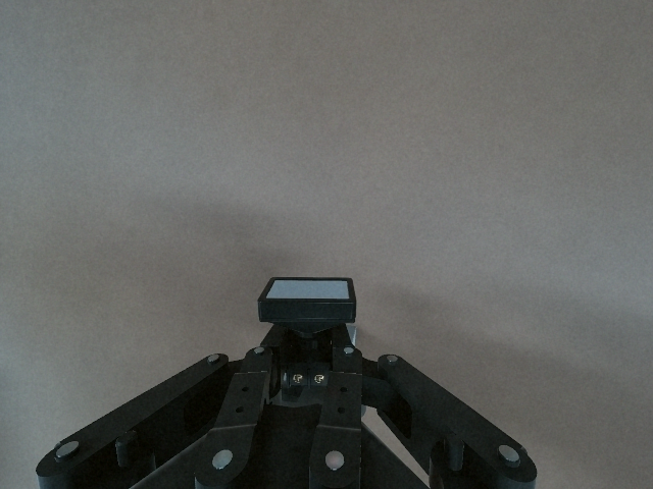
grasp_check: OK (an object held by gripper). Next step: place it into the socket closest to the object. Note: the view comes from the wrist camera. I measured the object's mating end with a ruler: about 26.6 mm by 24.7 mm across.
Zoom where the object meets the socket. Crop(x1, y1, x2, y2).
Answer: crop(240, 280, 410, 450)
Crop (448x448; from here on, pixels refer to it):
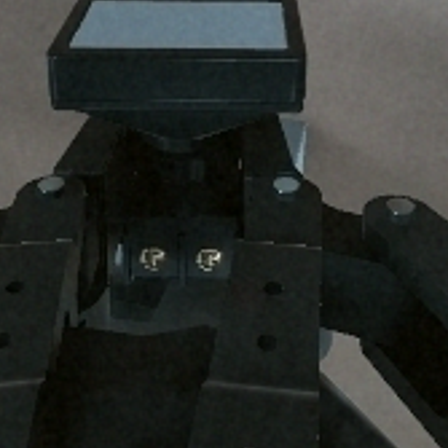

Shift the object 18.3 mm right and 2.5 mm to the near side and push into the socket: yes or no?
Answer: No. That move goes the wrong way. Swing the object's back end 6° right and 12° to the far side, pivoting on its leading end. Roll it 11° clockwise, as seen from its back end. Shift the object 18.3 mm left and 2.5 mm to the near side. Then slide it straight in.

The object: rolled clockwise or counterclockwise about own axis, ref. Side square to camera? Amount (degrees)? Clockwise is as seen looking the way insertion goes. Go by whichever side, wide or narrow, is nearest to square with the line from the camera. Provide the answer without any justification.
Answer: clockwise, 6°
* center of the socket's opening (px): (106, 275)
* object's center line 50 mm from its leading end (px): (183, 58)
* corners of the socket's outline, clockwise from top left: (72, 234), (182, 255), (148, 325), (20, 297)
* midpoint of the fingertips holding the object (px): (188, 134)
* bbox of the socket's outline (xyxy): [20, 234, 182, 325]
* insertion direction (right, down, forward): [-0.08, 1.00, 0.05]
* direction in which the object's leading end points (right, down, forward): [0.00, 0.96, 0.26]
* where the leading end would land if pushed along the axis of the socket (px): (185, 271)
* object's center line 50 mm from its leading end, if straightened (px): (204, 41)
